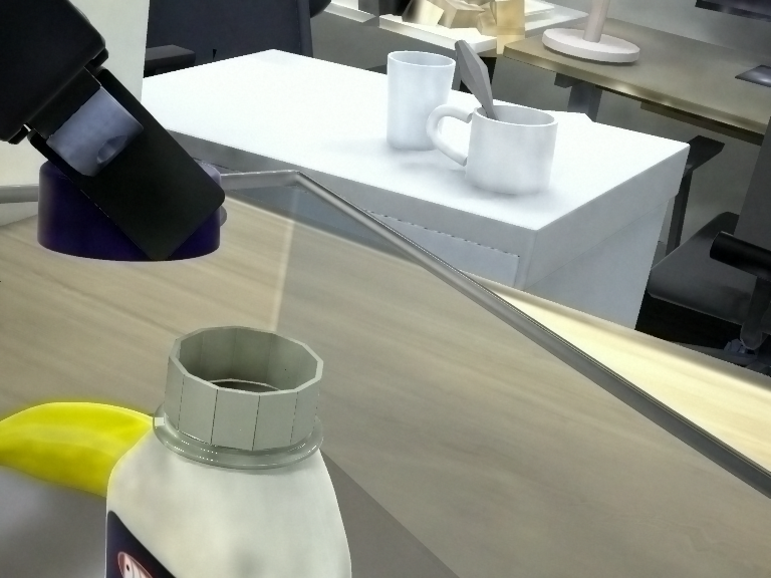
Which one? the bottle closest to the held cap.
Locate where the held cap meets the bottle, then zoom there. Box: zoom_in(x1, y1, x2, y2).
zoom_in(0, 70, 460, 530)
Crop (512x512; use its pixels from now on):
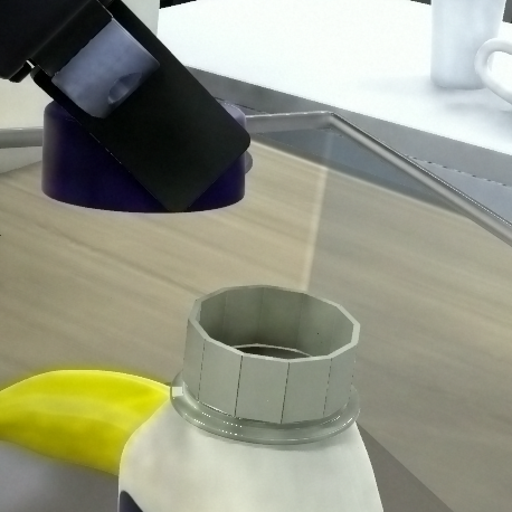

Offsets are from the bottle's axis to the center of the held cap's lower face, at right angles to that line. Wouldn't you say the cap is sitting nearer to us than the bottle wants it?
No

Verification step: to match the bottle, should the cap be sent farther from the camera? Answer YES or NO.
NO

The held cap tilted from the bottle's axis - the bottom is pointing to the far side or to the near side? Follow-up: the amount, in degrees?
near side, 9°

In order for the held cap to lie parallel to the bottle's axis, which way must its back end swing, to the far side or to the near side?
near side

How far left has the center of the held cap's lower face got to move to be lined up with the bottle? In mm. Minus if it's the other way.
-30.0

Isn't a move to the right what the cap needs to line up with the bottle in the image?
Yes

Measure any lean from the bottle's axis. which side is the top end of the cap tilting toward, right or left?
left

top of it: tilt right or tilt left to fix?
right

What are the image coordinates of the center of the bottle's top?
(276, 321)

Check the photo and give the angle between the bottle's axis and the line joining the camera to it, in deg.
64°

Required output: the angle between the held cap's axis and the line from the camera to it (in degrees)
77°

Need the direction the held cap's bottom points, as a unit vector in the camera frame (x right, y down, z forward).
[-0.08, 0.97, 0.24]

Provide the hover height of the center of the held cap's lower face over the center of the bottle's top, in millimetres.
22.0 mm

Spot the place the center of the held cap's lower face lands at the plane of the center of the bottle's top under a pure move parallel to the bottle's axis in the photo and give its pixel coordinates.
(135, 287)
